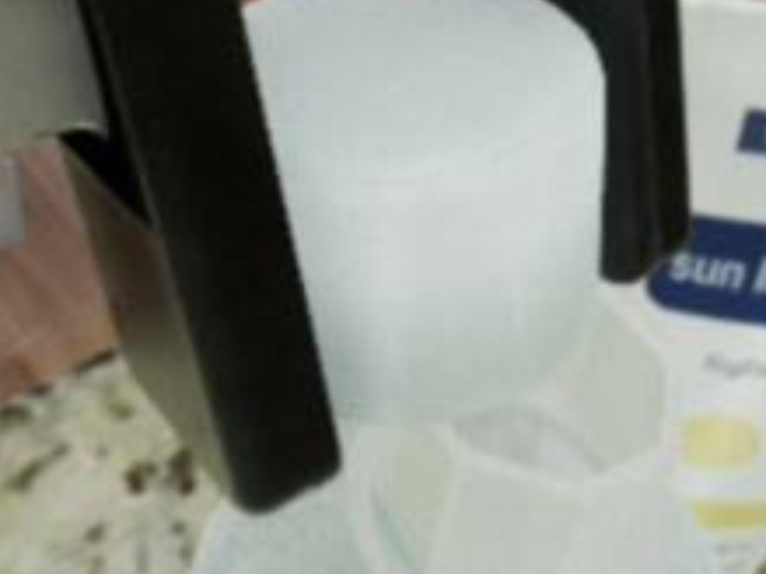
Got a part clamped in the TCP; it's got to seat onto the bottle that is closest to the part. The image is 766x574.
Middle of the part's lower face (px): (396, 270)
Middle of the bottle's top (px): (539, 364)
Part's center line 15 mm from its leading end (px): (385, 100)
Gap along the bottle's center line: 9 mm
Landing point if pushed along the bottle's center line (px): (385, 350)
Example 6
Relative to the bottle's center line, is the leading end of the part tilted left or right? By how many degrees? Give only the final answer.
Right, 9°
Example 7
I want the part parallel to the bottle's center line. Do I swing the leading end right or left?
Left
